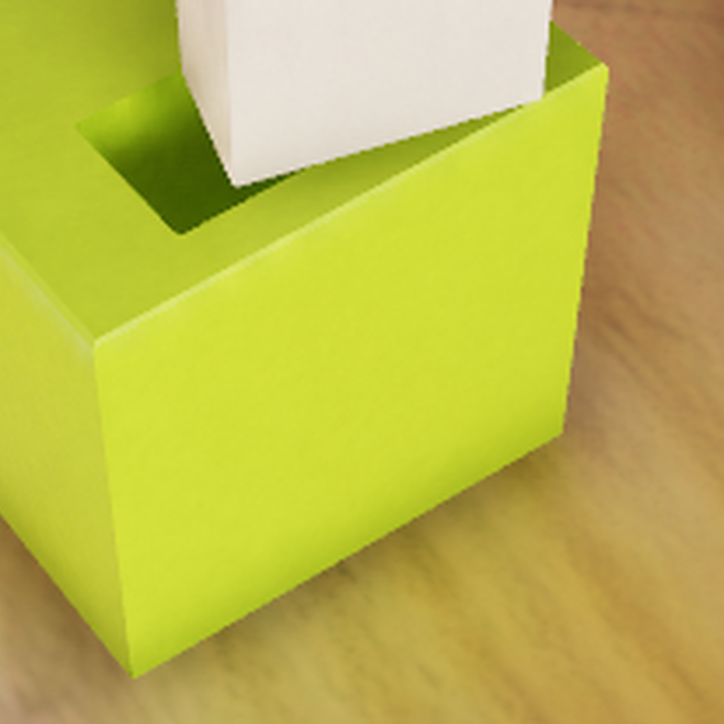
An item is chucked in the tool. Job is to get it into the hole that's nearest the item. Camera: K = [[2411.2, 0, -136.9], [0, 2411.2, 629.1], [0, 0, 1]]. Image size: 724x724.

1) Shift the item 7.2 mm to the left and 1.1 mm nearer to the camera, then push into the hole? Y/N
No. Twist the item 17° anticlockwise, as seen from its rear end. Then make that move, and slide it straight in.
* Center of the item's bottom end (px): (358, 86)
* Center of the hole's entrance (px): (265, 104)
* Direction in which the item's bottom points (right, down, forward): [0.16, 0.54, 0.83]
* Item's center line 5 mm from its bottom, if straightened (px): (359, 38)
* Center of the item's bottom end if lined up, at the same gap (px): (265, 100)
